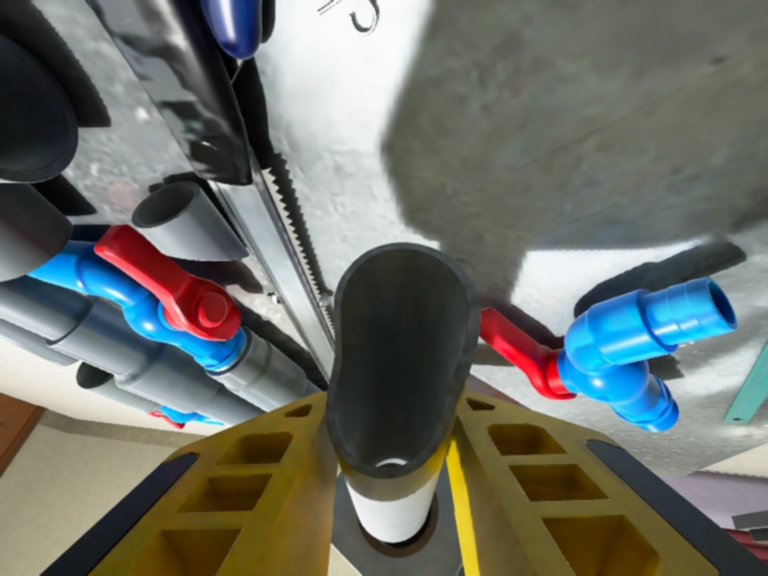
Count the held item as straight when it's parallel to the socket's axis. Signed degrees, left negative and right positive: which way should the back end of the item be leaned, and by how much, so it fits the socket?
-7°
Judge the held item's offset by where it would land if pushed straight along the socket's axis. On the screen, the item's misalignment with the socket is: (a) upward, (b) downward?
(a) upward
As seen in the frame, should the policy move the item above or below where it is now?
Below
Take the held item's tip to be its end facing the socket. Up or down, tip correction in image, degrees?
Up 7°
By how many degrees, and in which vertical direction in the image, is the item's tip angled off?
7° down
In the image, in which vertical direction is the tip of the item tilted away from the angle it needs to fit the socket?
Down
